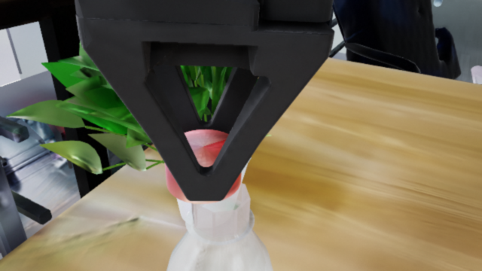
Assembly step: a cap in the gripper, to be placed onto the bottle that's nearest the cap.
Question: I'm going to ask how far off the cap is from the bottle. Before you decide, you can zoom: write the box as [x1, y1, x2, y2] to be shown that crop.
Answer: [140, 90, 320, 270]
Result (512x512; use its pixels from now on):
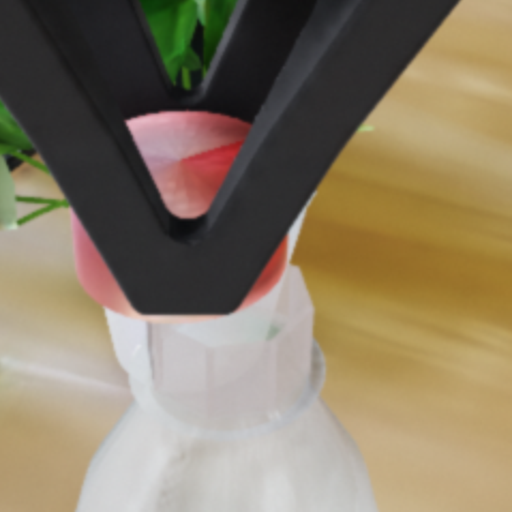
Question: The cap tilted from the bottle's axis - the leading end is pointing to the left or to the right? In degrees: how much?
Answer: 0°
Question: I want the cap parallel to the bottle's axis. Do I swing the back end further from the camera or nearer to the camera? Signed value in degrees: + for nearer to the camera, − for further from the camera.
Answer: 0
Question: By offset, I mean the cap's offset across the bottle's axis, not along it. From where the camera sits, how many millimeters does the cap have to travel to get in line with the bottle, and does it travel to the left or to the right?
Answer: 7.1 mm, to the right
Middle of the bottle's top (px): (228, 295)
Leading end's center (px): (182, 254)
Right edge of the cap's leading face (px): (288, 252)
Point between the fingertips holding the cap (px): (185, 239)
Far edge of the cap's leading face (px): (184, 195)
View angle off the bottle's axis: 51°
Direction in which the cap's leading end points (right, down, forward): [-0.03, 0.86, 0.51]
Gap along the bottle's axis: 8.1 mm
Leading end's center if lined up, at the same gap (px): (228, 254)
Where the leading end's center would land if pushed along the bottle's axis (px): (183, 296)
